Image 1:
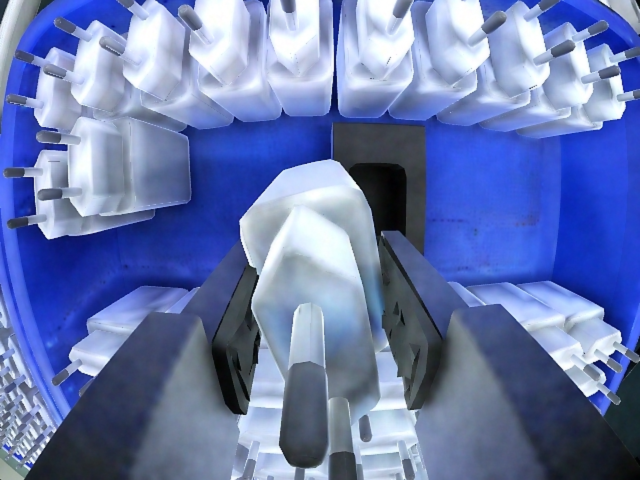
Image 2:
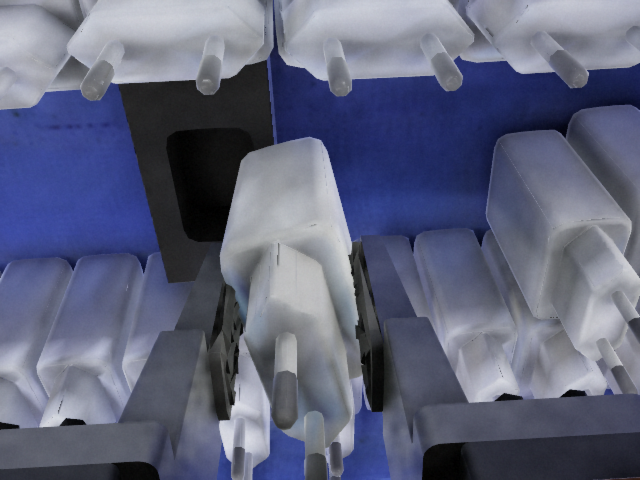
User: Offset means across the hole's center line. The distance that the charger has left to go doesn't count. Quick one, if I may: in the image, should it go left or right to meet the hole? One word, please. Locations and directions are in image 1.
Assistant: right
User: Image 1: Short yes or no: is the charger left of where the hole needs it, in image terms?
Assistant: Yes
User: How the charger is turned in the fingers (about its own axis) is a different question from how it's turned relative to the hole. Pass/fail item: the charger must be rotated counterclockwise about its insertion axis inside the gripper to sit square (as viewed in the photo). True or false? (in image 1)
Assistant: False
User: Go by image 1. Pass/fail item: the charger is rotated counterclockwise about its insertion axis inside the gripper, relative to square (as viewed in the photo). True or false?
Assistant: True
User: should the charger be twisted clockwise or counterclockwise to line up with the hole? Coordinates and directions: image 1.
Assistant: clockwise
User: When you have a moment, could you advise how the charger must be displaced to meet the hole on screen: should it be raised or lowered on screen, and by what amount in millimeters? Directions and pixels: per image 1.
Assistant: Raised, 0.9 mm
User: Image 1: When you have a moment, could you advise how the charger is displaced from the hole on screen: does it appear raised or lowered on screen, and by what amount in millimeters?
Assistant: Lowered, 0.9 mm
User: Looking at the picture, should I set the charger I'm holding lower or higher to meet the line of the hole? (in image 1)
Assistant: higher
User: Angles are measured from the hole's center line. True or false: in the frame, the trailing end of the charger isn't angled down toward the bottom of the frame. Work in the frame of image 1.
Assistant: False
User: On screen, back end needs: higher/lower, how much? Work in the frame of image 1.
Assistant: Higher, 10°
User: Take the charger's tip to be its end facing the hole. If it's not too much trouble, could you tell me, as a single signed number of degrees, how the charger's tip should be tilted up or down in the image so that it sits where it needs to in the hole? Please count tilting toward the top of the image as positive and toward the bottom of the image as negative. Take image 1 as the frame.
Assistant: -10°
